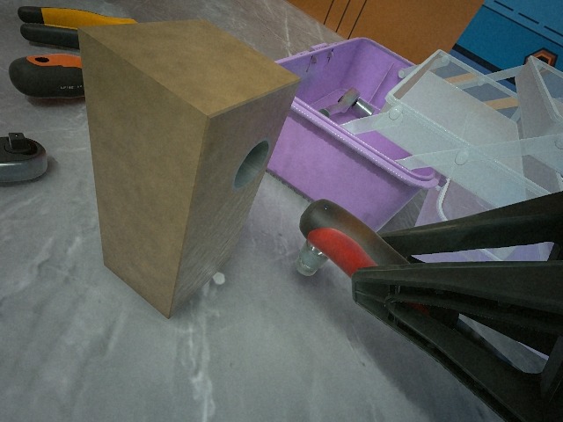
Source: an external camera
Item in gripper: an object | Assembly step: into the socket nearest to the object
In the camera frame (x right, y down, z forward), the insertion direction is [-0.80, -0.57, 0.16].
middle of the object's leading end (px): (306, 208)
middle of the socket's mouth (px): (252, 165)
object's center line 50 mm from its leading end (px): (405, 291)
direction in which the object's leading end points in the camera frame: [-0.76, -0.64, 0.11]
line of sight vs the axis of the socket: 71°
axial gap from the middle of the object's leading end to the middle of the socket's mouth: 28.9 mm
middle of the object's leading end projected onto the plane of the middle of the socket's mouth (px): (250, 169)
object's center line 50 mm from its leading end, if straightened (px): (414, 284)
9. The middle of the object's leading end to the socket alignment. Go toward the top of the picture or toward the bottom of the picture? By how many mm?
up, 1.9 mm
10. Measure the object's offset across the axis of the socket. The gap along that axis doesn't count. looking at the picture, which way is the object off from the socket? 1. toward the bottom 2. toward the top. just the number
1
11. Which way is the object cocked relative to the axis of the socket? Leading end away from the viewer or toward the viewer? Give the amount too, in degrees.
toward, 3°
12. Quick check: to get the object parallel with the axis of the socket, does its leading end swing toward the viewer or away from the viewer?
away
